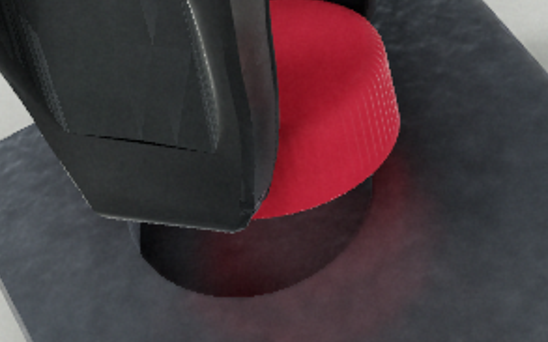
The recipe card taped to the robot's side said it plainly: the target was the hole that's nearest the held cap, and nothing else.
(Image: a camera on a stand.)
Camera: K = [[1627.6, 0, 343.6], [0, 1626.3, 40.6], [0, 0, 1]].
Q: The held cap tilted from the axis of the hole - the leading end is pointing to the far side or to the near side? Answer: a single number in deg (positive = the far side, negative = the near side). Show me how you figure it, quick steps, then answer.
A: If it were straight, the held cap would be seen about 38° from end-on
It's seen about 55° from end-on
Its top leans 55 - 38 = 17° to the far side, so its leading end points to the near side
So: -17
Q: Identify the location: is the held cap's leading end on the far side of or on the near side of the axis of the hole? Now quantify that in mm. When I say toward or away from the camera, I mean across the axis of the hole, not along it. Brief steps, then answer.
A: Leading end at (277, 139), hole at (248, 188)
Gap along the axis ≈ 6.2 mm
Pushed straight in, it lands at (285, 168)
Its miss has a component of 8.1 px to the far side
Scale that way ≈ 6.52 px/mm
Offset = 8.1 / 6.52 = 1.2 mm
So: 1.2 mm to the far side
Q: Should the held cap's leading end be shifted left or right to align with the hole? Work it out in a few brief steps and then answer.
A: Leading end at (277, 139), hole at (248, 188)
Gap along the axis ≈ 6.2 mm
Pushed straight in, it lands at (285, 168)
Its miss has a component of 41.0 px right
Scale that way ≈ 8.1 px/mm
Offset = 41.0 / 8.1 = 5.1 mm
So: Left
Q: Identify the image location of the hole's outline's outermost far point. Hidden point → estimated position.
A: (221, 96)
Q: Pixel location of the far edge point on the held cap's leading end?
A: (254, 75)
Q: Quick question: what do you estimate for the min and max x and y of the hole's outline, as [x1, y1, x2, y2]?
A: [126, 90, 372, 297]
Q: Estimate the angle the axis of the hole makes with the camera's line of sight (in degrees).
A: 36
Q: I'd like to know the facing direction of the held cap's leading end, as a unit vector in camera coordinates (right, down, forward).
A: [0.18, 0.82, 0.54]
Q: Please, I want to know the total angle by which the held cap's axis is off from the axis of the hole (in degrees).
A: 17
